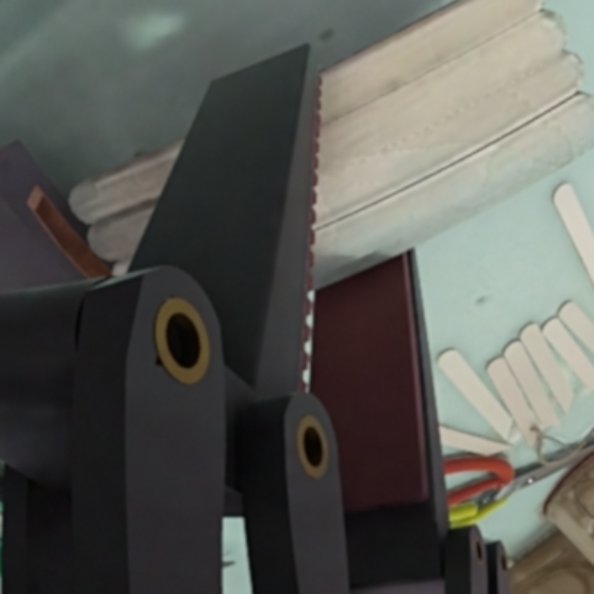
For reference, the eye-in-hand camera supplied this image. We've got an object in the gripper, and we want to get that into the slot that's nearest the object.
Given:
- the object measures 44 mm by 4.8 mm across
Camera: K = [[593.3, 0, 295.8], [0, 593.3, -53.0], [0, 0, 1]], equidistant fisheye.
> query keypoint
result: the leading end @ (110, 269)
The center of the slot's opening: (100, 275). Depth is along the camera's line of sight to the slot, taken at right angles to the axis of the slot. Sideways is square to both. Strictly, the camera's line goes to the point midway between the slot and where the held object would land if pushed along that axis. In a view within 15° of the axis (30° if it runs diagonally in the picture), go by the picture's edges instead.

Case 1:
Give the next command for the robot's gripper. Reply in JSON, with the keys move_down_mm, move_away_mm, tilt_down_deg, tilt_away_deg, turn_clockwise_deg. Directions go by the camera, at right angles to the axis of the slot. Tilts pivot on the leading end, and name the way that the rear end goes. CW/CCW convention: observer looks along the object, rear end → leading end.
{"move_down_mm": 0.6, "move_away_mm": -0.5, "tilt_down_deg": -1, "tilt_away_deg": 1, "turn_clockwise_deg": -17}
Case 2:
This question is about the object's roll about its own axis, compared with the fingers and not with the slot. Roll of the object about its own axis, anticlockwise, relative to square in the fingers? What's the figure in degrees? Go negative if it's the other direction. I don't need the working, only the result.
-20
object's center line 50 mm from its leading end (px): (303, 193)
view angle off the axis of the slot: 58 degrees
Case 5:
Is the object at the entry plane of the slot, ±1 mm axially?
no
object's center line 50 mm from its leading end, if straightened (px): (301, 189)
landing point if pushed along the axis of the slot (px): (100, 273)
